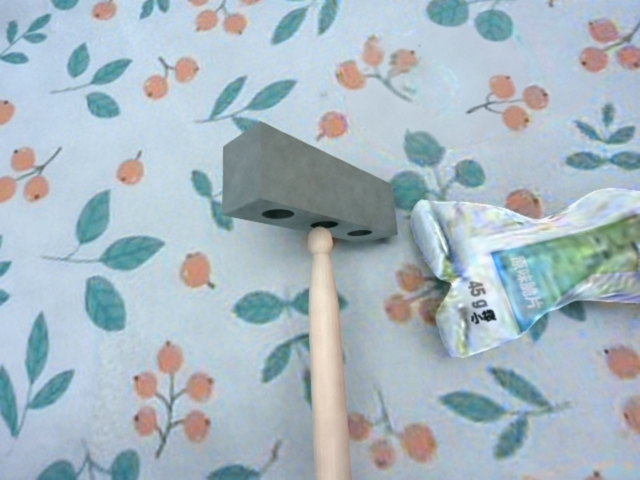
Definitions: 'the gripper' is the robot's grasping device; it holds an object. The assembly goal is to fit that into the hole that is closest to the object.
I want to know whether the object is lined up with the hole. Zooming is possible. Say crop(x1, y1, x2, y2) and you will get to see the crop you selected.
crop(230, 160, 380, 310)
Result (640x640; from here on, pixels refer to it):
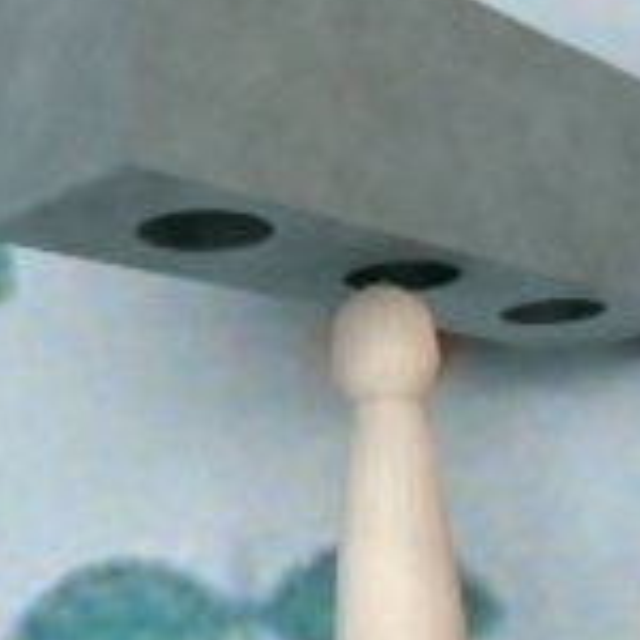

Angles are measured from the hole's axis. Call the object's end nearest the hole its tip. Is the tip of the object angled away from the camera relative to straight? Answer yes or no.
yes

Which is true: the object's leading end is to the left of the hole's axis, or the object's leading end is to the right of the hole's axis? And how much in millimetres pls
Left, 3.0 mm

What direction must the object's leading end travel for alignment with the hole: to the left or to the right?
Right

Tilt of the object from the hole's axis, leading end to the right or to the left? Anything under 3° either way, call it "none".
none

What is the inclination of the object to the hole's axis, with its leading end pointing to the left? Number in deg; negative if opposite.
0
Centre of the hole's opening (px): (402, 277)
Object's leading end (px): (380, 286)
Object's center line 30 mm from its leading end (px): (393, 517)
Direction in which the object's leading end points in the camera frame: [-0.05, -0.95, 0.30]
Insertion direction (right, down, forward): [-0.05, -0.98, 0.21]
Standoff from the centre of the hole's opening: 2.8 mm
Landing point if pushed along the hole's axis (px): (379, 266)
